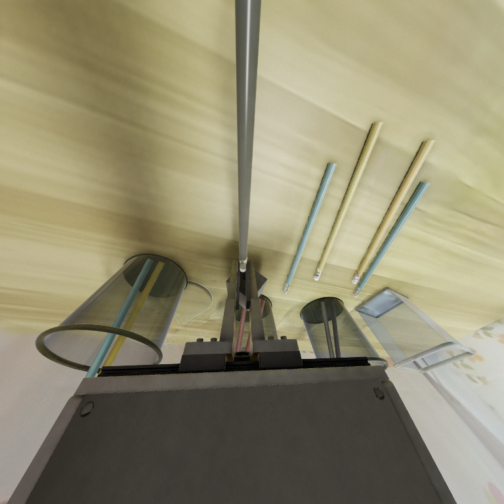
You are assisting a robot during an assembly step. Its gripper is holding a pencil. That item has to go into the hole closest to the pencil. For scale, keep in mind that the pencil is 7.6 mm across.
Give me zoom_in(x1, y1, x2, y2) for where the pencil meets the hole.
zoom_in(190, 220, 290, 320)
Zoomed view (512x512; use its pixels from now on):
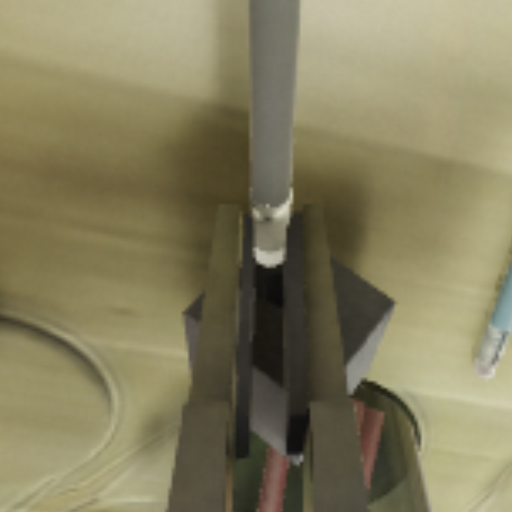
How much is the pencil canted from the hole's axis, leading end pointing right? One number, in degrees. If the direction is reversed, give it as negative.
1.8
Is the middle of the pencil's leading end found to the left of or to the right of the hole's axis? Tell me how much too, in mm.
3.4 mm left
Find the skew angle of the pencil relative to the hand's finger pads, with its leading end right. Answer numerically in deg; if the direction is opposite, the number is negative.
0.0
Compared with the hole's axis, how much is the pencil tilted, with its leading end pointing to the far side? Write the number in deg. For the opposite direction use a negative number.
-0.5
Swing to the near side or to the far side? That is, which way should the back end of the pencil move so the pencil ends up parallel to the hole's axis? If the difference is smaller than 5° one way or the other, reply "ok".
ok
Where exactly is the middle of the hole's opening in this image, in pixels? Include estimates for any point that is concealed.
(282, 289)
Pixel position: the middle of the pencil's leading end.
(269, 253)
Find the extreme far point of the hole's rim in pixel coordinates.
(283, 272)
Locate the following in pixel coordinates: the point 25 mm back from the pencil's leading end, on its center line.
(271, 184)
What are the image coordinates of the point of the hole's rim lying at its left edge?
(263, 287)
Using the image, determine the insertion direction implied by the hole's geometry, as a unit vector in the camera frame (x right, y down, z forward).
[-0.09, 0.59, 0.81]
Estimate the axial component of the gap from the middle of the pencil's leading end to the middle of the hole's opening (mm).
18.0
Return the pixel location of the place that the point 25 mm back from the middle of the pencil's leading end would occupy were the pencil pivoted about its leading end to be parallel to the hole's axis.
(275, 185)
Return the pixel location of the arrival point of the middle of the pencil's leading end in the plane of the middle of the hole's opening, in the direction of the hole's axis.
(266, 292)
